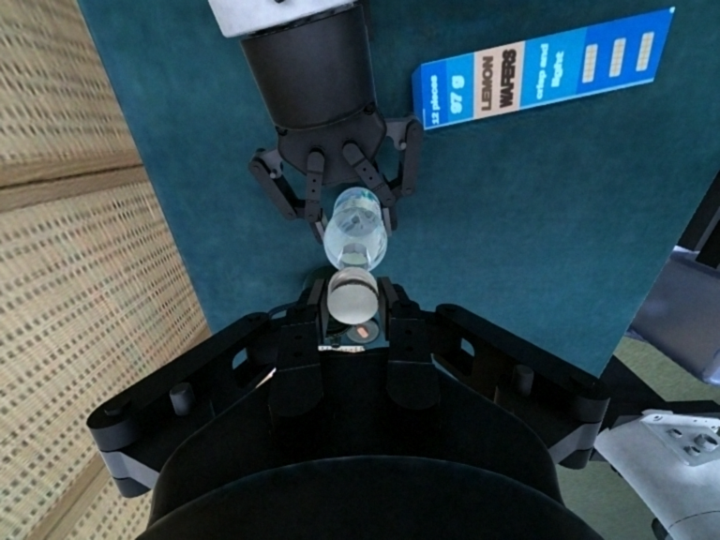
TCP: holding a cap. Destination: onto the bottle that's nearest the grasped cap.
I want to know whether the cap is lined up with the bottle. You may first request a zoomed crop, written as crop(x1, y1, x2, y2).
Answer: crop(290, 230, 400, 340)
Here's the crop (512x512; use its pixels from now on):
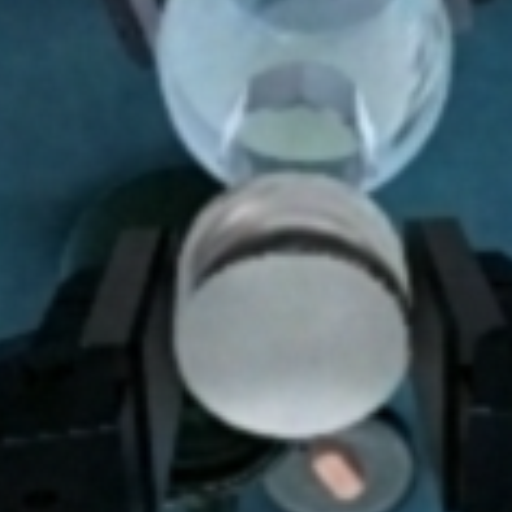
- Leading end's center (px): (291, 265)
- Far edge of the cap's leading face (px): (285, 352)
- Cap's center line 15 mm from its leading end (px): (294, 330)
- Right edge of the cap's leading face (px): (399, 268)
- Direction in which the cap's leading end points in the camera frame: [-0.05, -0.49, 0.87]
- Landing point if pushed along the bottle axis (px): (298, 160)
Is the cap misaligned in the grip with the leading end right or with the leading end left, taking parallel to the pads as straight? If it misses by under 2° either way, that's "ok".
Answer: ok
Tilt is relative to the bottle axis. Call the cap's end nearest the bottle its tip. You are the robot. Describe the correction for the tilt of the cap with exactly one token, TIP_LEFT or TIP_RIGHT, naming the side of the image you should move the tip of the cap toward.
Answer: TIP_RIGHT
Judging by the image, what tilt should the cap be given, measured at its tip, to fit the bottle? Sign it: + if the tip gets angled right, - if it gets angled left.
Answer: 3°
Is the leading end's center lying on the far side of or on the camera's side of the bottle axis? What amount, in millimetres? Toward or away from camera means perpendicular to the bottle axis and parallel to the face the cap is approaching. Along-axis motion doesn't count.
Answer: Camera's side, 1.6 mm
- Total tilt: 4°
